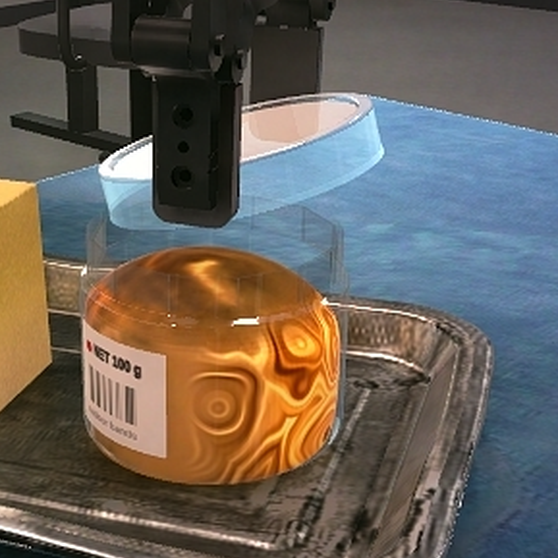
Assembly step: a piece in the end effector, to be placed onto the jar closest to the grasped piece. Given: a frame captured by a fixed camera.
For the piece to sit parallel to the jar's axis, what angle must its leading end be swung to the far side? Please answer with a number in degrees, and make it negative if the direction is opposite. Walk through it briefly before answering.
If it were straight, the piece would be seen about 73° from end-on
It's seen about 77° from end-on
Its upper end leans 77 - 73 = 4° to the far side, so its leading end points to the near side
Answer: +4
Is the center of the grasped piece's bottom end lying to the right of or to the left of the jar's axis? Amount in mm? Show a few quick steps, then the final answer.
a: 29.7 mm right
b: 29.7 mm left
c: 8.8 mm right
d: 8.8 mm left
Leading end at (245, 180), jar at (215, 232)
Gap along the axis ≈ 17.2 mm
Pushed straight on, it lands at (244, 235)
Its miss has a component of 28.8 px right
Scale that way ≈ 3.28 px/mm
Offset = 28.8 / 3.28 = 8.8 mm
Answer: c
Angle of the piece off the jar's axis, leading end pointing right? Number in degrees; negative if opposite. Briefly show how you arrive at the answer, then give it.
Leading end at (245, 180)
10 mm back along its center line: (237, 148)
If it were straight, that would be at (245, 148)
The difference has a component of 8.5 px left
At about 3.38 px/mm, that's 8.5 / 3.38 = 2.5 mm
Its upper end leans asin(2.5 / 10) = 14° that way, so its leading end points right
Answer: +14
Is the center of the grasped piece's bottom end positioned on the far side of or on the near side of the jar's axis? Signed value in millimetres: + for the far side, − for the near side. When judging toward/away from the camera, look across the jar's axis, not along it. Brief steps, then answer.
Leading end at (245, 180), jar at (215, 232)
Gap along the axis ≈ 17.2 mm
Pushed straight on, it lands at (244, 235)
Its miss has a component of 2.8 px to the near side
Scale that way ≈ 1.1 px/mm
Offset = 2.8 / 1.1 = 2.5 mm
Answer: -2.5
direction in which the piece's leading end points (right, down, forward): [0.25, 0.93, 0.28]
